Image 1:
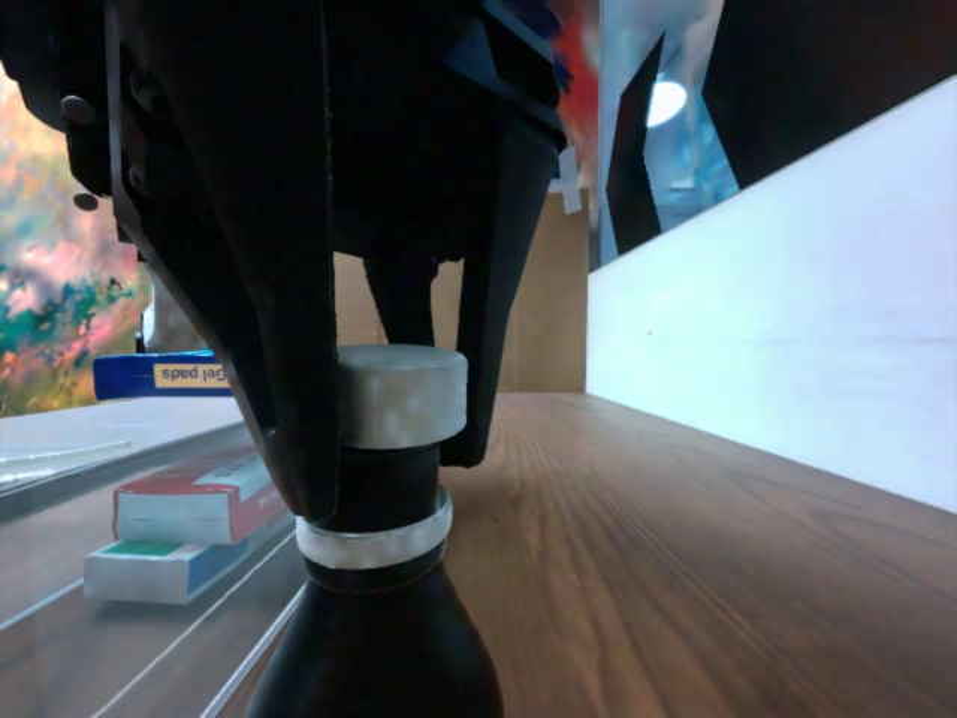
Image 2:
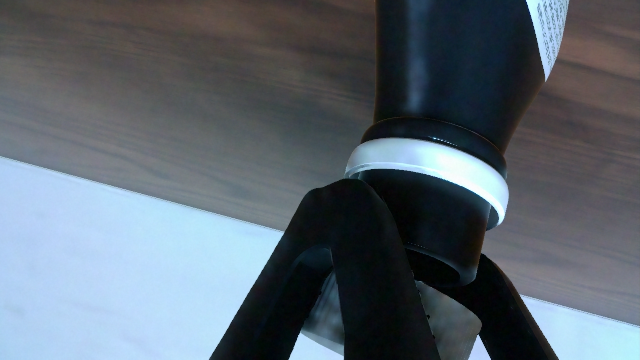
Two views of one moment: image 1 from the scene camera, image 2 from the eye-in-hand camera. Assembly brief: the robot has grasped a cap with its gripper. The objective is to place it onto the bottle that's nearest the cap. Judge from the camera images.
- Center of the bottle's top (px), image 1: (377, 441)
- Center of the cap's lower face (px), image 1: (391, 419)
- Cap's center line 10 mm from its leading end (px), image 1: (392, 371)
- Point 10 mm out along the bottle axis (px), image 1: (377, 392)
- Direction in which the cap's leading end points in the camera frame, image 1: [-0.05, 0.99, 0.16]
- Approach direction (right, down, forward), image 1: [0.00, 1.00, 0.03]
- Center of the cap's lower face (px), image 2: (399, 291)
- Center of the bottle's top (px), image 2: (404, 264)
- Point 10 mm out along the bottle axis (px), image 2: (390, 318)
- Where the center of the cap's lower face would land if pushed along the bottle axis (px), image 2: (405, 268)
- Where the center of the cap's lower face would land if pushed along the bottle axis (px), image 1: (391, 440)
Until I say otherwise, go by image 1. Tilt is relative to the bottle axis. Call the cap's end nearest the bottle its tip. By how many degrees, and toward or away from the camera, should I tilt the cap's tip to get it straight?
8 degrees, toward the camera.
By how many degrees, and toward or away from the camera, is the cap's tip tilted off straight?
8 degrees, away from the camera.
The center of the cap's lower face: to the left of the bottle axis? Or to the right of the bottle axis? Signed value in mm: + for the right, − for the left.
2.7
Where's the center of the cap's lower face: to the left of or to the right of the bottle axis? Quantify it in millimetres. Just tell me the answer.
Right, 2.7 mm
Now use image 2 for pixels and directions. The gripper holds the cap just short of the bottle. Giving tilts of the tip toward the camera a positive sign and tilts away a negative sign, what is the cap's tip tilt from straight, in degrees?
+2°
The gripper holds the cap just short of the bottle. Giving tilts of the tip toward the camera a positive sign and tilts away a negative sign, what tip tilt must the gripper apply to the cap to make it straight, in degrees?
-2°
